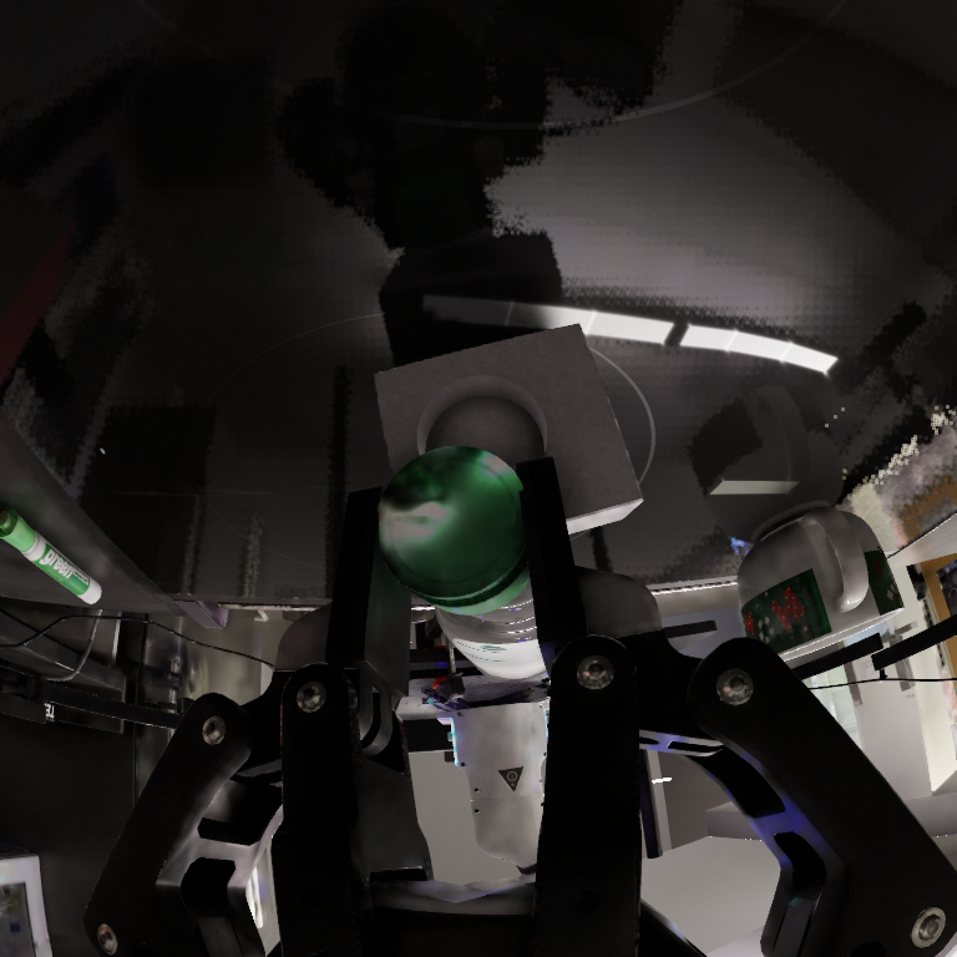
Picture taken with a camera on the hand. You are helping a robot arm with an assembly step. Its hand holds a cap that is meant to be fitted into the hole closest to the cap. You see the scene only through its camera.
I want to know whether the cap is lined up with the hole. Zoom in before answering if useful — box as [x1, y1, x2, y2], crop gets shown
[180, 320, 730, 870]
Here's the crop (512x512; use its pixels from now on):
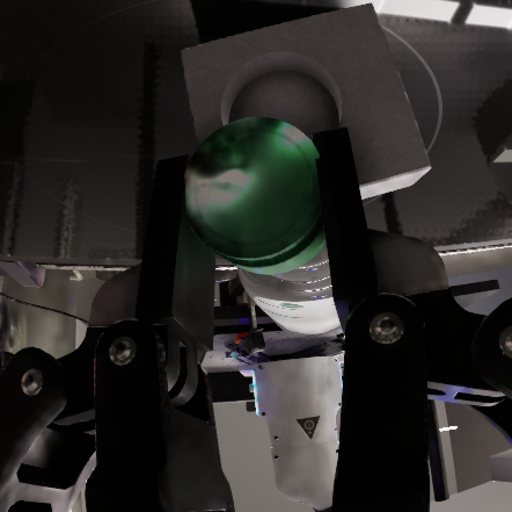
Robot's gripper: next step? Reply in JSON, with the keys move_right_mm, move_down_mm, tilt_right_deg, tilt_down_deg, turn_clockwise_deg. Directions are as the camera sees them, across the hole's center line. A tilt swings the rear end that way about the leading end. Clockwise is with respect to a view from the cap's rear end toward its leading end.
{"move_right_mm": 2.1, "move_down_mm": -27.7, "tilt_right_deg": 7, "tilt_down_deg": 7, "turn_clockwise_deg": 0}
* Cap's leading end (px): (270, 210)
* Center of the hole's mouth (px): (280, 105)
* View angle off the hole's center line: 21°
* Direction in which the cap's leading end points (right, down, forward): [0.19, 0.38, 0.90]
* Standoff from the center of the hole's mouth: 4 mm
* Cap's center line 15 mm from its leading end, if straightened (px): (264, 200)
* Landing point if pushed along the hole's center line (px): (272, 212)
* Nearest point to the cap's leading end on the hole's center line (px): (279, 99)
